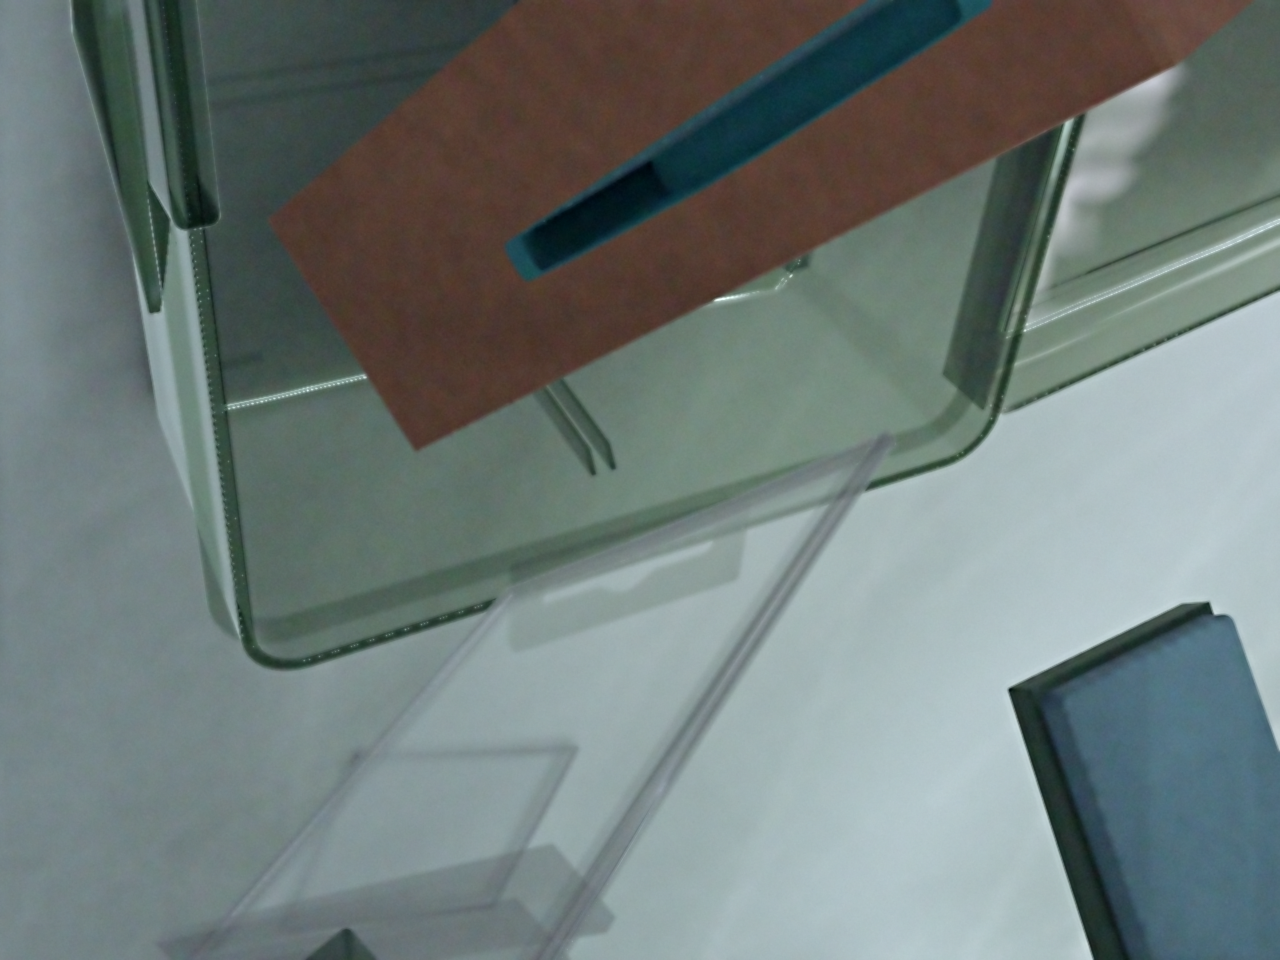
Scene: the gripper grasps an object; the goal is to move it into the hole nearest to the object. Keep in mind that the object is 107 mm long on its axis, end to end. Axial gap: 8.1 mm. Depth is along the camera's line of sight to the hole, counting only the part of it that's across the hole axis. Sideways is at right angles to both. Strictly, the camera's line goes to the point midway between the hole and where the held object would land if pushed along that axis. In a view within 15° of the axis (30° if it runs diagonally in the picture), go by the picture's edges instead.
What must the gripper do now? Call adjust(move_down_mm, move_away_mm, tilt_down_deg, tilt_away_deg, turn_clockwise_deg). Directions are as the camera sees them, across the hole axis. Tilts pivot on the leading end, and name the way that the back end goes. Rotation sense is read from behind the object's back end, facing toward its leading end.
adjust(-25.3, -22.6, -9, 6, 0)
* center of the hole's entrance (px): (708,147)
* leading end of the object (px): (681,522)
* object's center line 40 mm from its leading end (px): (455,831)
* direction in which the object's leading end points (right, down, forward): [0.44, -0.56, 0.70]
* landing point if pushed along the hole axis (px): (729,481)
